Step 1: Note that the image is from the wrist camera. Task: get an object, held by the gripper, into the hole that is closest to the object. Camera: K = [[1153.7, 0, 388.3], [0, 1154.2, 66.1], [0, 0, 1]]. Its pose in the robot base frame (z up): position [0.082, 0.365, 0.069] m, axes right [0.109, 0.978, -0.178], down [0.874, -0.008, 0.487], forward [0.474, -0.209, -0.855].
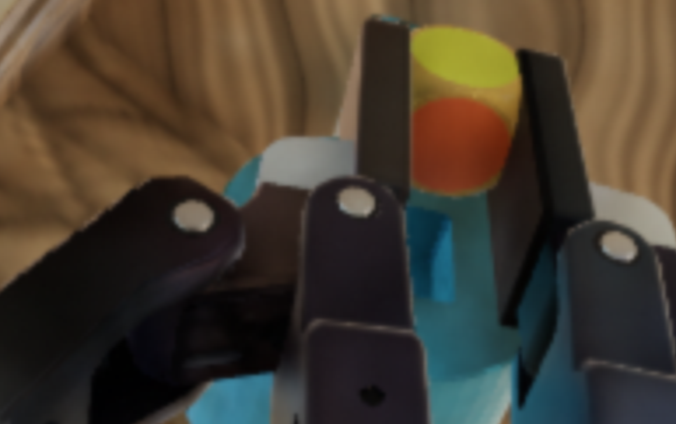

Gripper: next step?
Tilt the object's back end 3.8° right, pivoting on its leading end. Move the object 2.5 mm left. Then push it straight in.
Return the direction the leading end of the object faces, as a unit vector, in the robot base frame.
[0.95, -0.31, 0.02]
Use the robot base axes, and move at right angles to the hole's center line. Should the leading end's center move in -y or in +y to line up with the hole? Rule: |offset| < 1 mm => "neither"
-y
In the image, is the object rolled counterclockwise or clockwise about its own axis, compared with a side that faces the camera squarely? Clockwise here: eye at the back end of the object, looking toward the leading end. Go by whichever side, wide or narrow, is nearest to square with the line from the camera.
counterclockwise
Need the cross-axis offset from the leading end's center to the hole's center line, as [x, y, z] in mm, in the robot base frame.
[-0.9, -2.3, -0.3]
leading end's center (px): (435, 160)
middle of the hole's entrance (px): (388, 242)
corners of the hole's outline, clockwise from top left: (328, 186), (451, 214), (454, 304), (318, 274)
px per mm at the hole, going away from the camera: 3.9
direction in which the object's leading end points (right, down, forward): [-0.21, 0.84, 0.50]
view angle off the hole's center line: 50.6°
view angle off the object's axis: 56.1°
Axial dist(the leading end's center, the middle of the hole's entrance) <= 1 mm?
no
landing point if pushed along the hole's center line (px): (402, 249)
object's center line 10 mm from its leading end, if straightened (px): (454, 109)
